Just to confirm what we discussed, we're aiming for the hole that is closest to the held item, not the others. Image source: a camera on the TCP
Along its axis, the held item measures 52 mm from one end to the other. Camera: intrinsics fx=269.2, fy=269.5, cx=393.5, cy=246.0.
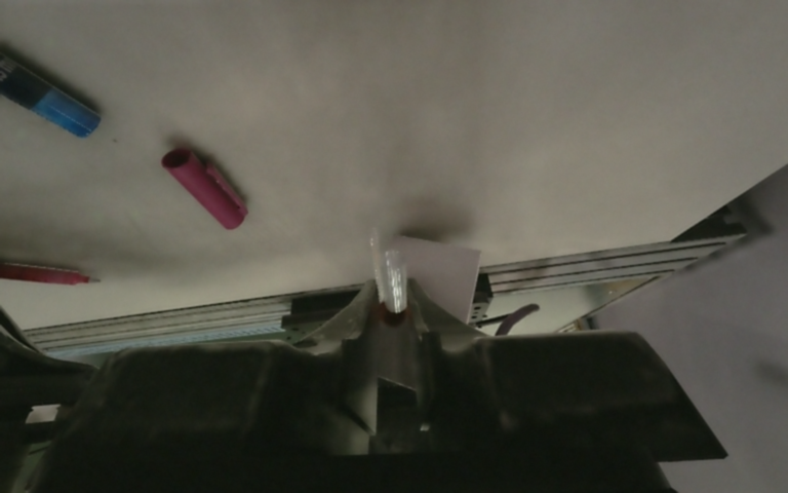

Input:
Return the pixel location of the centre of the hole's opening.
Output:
(390, 312)
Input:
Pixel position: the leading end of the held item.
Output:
(393, 302)
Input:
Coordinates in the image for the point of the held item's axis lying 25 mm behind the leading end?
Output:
(390, 274)
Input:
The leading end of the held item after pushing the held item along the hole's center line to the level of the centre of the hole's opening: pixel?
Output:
(396, 306)
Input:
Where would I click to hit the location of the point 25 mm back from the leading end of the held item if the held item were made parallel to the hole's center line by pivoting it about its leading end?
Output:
(381, 287)
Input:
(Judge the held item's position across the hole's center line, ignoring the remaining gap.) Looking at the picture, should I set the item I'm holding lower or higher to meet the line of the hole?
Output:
lower
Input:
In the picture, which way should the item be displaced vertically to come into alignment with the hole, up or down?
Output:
Down
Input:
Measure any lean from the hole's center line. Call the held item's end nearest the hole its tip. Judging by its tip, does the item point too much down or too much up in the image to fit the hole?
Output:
down
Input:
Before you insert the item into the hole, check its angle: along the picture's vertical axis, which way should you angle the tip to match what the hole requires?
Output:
Up
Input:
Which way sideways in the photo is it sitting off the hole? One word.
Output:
right
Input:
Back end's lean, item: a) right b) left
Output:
a
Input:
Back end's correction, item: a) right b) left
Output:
b
